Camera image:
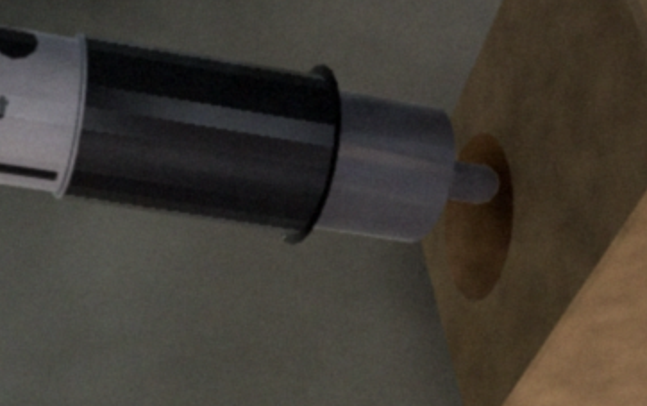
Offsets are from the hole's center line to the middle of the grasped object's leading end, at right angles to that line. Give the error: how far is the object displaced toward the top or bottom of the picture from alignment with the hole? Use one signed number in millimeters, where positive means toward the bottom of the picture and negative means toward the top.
-3.8 mm
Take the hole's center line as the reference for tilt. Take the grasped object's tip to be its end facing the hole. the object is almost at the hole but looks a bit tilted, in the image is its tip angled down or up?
its tip is angled down.
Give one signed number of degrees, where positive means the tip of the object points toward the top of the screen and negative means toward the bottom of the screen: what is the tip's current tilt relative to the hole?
-6.7
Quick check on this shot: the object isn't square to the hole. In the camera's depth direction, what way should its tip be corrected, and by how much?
Toward the camera, 4.7°
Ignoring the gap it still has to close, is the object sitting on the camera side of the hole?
Yes
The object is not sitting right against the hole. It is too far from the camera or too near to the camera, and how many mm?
Too near to the camera, by 10.8 mm.
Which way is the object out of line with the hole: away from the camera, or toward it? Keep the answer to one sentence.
It is out of line toward the camera.
